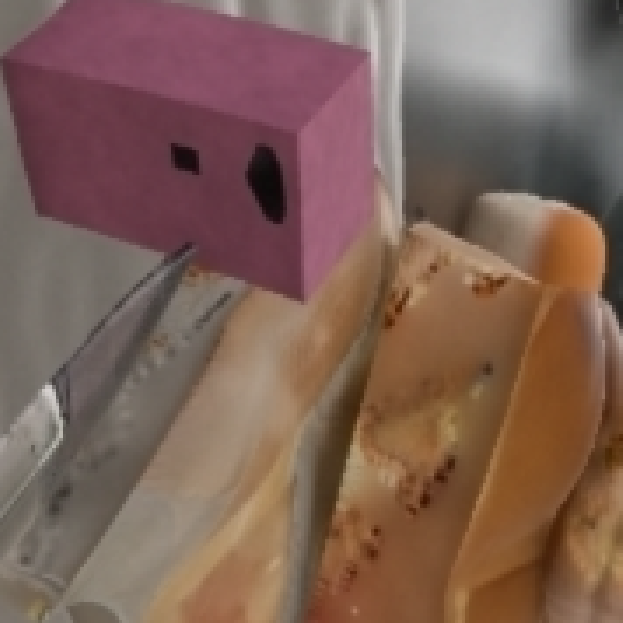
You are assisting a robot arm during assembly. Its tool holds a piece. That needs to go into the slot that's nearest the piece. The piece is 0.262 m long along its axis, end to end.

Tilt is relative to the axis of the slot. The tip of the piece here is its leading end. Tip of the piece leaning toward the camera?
No
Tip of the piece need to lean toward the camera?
Yes
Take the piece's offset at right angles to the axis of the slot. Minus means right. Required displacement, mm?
-1.8 mm
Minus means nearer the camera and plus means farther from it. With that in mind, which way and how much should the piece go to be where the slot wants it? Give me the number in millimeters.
-4.5 mm
